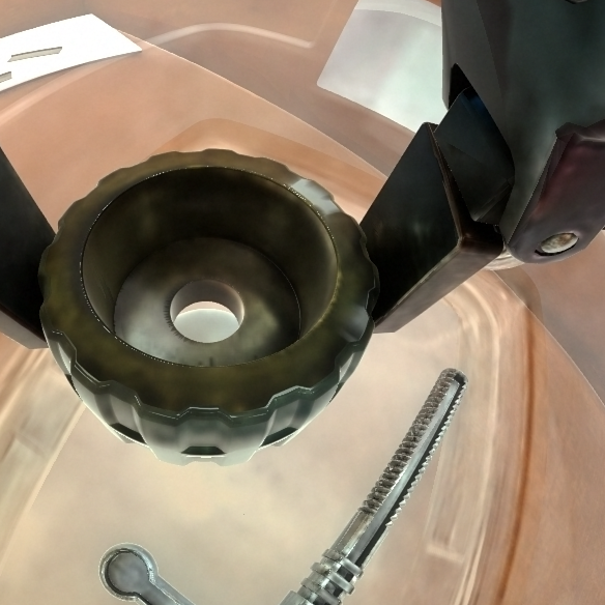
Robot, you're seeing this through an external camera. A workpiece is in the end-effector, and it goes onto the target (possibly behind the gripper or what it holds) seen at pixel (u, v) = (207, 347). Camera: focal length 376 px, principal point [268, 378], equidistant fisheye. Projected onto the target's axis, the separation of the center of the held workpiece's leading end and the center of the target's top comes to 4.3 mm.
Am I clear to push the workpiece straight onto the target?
Not yet. Move the workpiece 1.8 mm to the near side. Then push it straight on.
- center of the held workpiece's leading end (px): [206, 331]
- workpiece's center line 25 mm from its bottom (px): [210, 262]
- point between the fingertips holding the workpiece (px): [213, 296]
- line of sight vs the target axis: 25°
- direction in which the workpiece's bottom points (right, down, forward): [-0.17, 0.36, 0.92]
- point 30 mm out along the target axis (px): [210, 268]
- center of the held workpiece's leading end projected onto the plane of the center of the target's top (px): [205, 340]
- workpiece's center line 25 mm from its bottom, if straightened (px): [208, 262]
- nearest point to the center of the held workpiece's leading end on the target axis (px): [207, 338]
